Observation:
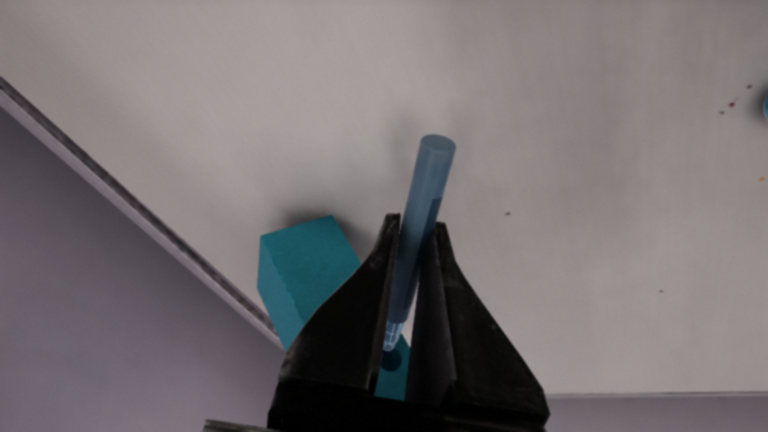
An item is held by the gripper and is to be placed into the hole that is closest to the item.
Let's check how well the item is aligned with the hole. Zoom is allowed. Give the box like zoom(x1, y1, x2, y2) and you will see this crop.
zoom(330, 310, 430, 410)
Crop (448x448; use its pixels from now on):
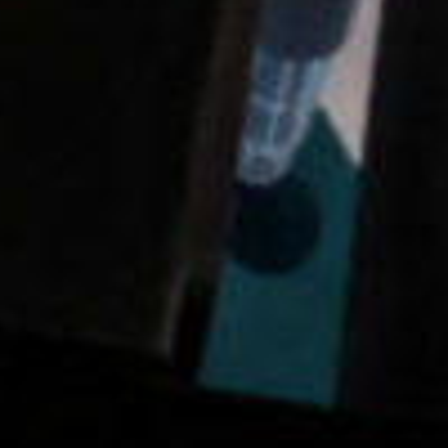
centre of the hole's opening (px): (266, 217)
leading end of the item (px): (246, 198)
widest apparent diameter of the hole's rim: 119 px
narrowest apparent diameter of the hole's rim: 107 px
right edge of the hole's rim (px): (322, 223)
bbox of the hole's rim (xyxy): [210, 162, 322, 275]
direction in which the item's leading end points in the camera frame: [-0.16, 0.80, 0.58]
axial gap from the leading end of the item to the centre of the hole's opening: 0.0022 m
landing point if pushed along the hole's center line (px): (241, 207)

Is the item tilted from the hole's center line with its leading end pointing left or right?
right

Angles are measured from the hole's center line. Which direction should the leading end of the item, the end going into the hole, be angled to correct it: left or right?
left

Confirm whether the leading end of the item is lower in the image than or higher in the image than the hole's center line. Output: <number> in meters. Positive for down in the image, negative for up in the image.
-0.0009

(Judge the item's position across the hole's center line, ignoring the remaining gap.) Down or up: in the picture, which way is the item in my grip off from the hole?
up

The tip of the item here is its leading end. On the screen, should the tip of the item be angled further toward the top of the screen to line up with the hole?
Yes

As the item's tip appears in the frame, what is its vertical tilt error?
Tip tilted down
